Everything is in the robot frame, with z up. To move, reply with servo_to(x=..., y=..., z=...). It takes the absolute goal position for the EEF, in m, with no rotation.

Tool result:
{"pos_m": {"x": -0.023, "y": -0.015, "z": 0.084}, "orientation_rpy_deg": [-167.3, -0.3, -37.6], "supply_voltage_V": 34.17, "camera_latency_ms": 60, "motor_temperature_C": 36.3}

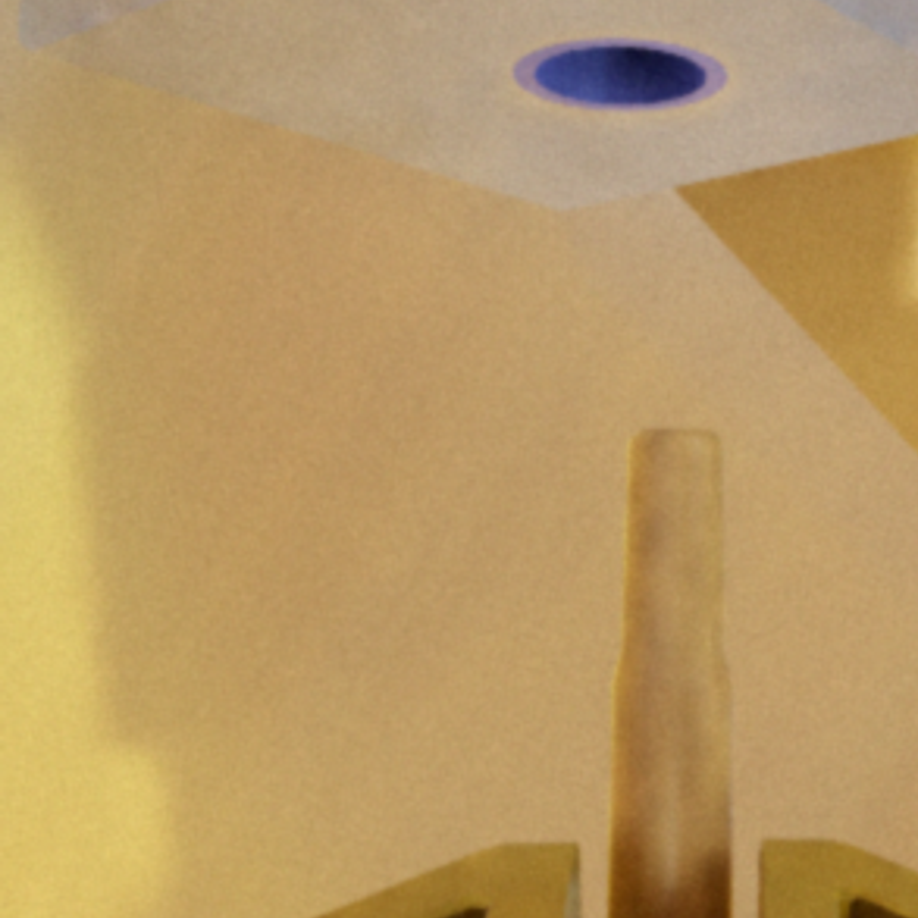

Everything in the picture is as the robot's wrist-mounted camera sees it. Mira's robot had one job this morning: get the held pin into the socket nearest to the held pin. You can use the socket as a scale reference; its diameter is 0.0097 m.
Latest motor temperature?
36.3 C
